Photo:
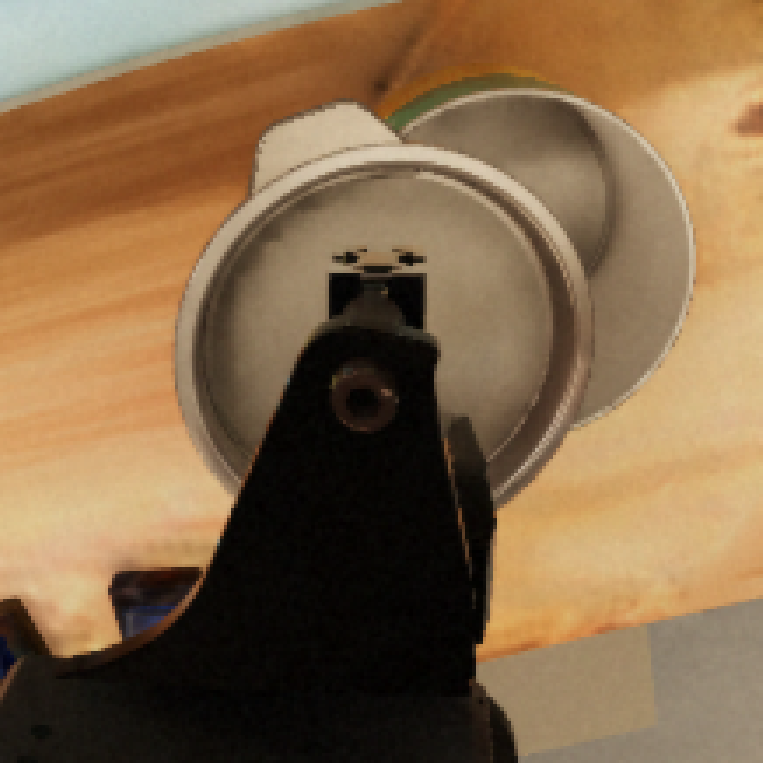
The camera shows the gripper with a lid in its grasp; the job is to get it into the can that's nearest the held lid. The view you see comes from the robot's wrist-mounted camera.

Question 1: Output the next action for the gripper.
Swing the lid's tail end 10 degrees to the left, pivoting on its leading end. Move the lid 23.2 mm to the right. Then guide it straight in.
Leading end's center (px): [381, 341]
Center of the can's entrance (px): [518, 274]
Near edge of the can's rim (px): [474, 100]
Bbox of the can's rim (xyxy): [337, 95, 689, 436]
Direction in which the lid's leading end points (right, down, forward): [-0.20, -0.41, 0.89]
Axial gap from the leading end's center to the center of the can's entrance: 11.8 mm
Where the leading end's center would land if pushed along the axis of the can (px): [380, 315]
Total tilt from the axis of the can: 10 degrees
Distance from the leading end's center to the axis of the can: 23.2 mm
